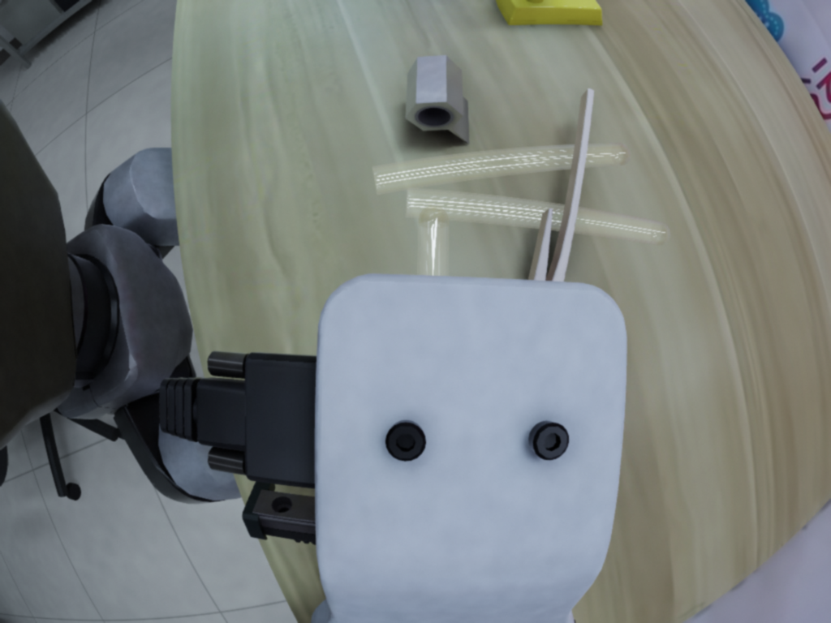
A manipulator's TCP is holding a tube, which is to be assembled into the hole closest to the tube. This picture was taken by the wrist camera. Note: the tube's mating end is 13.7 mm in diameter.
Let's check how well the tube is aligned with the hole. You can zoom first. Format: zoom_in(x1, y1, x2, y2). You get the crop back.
zoom_in(290, 90, 520, 320)
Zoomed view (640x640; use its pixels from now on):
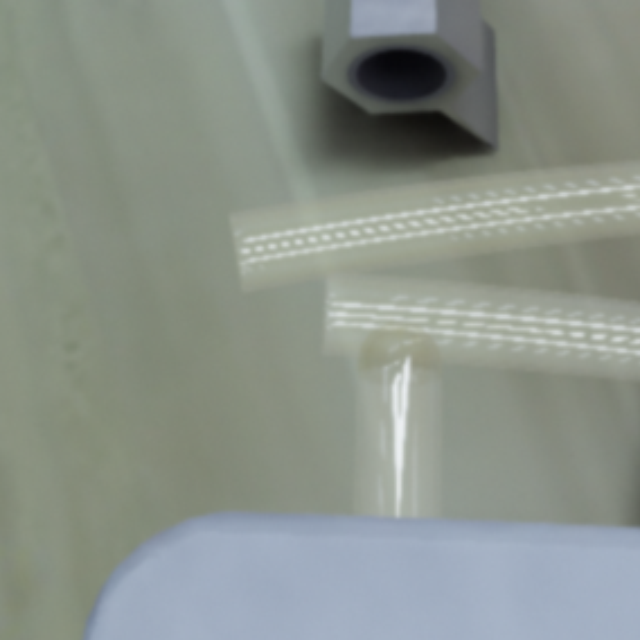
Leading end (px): (400, 323)
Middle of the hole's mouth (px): (401, 75)
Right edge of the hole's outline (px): (446, 76)
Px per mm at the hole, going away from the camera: 3.1
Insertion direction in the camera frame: [0.03, -0.99, 0.12]
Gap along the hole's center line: 48.3 mm
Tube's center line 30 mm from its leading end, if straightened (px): (397, 501)
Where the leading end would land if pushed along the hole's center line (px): (402, 82)

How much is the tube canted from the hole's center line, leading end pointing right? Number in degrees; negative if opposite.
0

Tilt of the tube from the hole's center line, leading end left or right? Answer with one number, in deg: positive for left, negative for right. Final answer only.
0

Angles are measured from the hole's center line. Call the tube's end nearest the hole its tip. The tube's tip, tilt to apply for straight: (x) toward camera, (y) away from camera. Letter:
y

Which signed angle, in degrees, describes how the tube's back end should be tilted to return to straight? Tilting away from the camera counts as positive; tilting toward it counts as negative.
-4°
